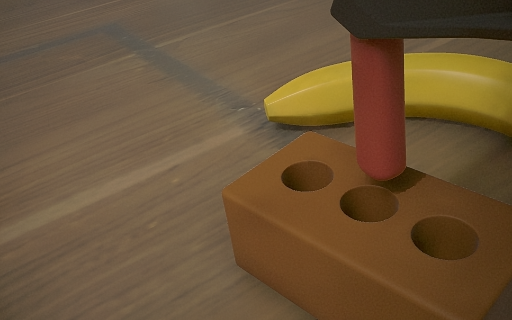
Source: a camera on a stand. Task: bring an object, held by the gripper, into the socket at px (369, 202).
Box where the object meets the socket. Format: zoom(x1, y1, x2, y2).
zoom(232, 0, 512, 280)
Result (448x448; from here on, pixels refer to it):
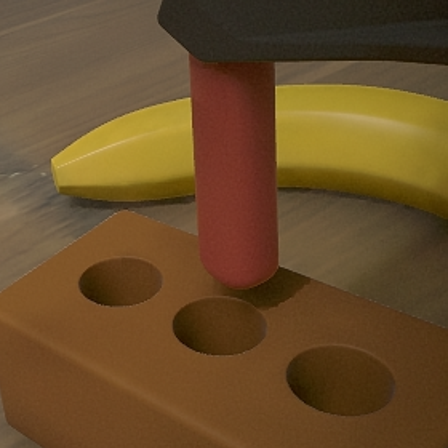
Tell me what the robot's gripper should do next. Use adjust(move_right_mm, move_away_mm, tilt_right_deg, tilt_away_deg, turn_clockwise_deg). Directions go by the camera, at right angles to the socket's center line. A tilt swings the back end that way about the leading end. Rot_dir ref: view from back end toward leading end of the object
adjust(-3.9, -9.2, 0, 1, 0)
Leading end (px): (238, 277)
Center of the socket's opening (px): (219, 324)
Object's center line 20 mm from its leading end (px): (241, 200)
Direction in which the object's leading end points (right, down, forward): [0.11, 0.81, 0.58]
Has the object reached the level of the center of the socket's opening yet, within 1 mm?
No
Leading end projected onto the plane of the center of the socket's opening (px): (238, 299)
